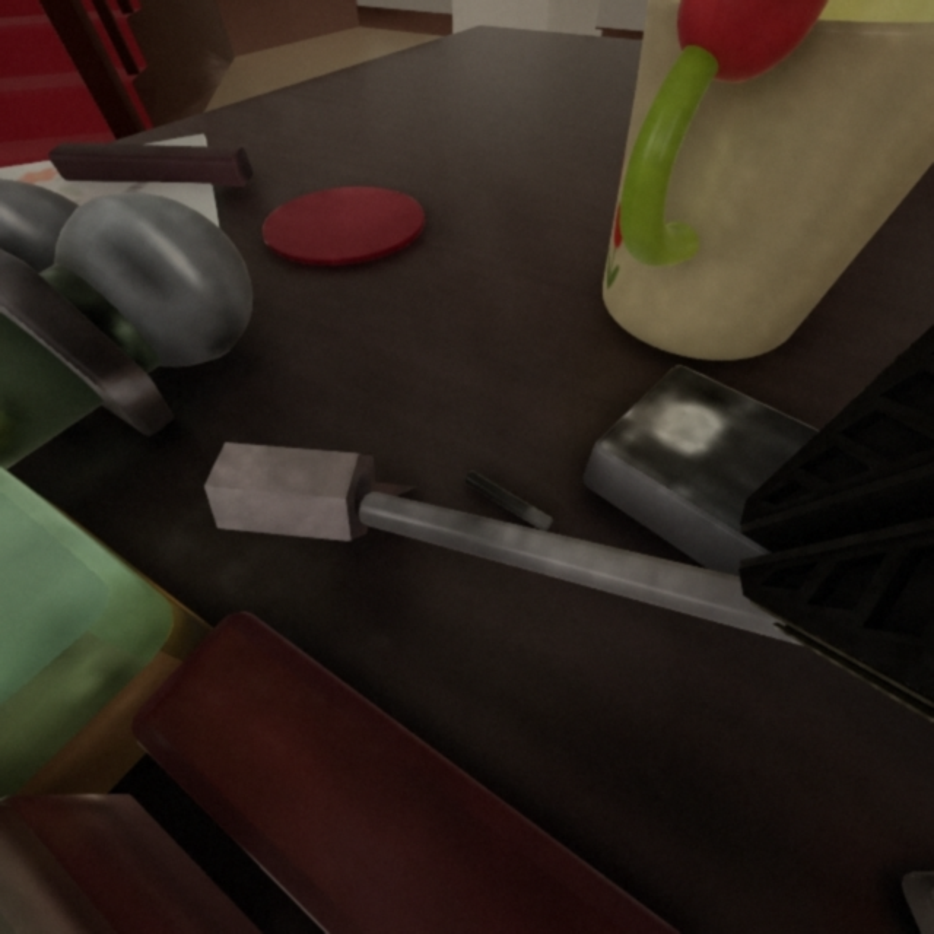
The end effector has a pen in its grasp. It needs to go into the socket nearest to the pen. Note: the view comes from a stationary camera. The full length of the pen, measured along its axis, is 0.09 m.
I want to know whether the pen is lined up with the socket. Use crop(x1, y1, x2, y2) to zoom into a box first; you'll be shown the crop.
crop(300, 410, 510, 620)
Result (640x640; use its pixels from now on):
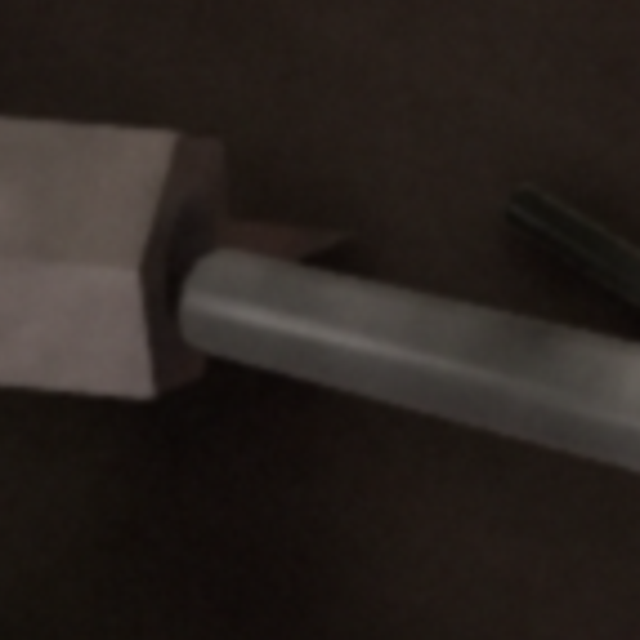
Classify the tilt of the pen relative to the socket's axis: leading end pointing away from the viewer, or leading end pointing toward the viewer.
Away
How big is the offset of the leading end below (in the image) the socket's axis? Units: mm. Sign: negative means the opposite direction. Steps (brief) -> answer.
Leading end at x=206, y=297, socket at x=190, y=261
Gap along the axis ≈ 1.8 mm
Pushed straight in, it lands at x=178, y=295
Its miss has a component of 34.4 px toward the bottom of the picture
Scale that way ≈ 16.29 px/mm
Offset = 34.4 / 16.29 = 2.1 mm
=> +2.1
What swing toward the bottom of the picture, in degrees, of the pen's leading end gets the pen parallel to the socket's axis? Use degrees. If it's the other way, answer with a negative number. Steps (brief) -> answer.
Leading end at x=206, y=297
20 mm back along its center line: x=503, y=372
If it were straight, that would be at x=535, y=327
The difference has a component of 44.4 px toward the bottom of the picture
At about 17.6 px/mm, that's 44.4 / 17.6 = 2.5 mm
Its rear end leans asin(2.5 / 20) = 7° that way, so its leading end points toward the top of the picture
=> +7
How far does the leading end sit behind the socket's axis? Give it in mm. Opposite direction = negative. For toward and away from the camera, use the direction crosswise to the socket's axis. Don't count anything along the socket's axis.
-1.5
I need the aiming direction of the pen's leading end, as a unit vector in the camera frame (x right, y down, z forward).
[-0.90, -0.17, 0.40]
